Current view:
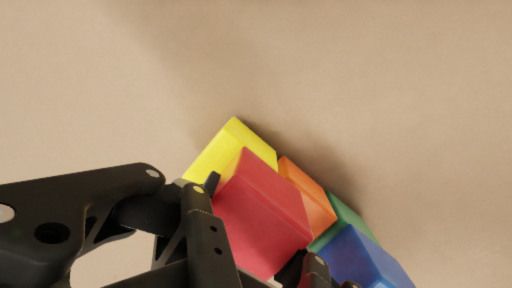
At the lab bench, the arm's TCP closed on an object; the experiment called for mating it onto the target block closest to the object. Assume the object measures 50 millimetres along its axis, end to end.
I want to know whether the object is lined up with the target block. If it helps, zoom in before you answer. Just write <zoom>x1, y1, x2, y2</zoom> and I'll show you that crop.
<zoom>130, 28, 390, 288</zoom>
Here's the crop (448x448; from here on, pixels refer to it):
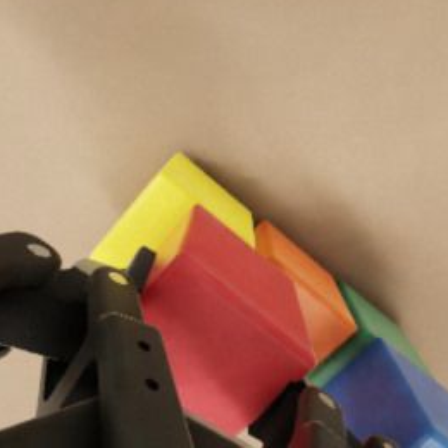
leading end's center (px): (205, 285)
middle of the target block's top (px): (170, 254)
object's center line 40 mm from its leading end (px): (196, 348)
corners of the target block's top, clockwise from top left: (161, 170), (257, 250), (179, 330), (86, 259)
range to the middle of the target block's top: 16.7 cm
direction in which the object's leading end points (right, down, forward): [0.05, -0.27, 0.96]
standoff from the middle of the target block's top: 6 mm
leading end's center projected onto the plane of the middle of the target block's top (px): (206, 278)

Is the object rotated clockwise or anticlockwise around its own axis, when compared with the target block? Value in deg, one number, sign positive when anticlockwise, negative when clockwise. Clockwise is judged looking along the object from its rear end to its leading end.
0

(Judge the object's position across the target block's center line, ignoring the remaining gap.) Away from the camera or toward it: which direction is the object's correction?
Toward the camera.

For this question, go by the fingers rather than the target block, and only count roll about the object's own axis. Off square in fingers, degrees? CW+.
+8°

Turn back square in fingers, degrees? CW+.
-8°
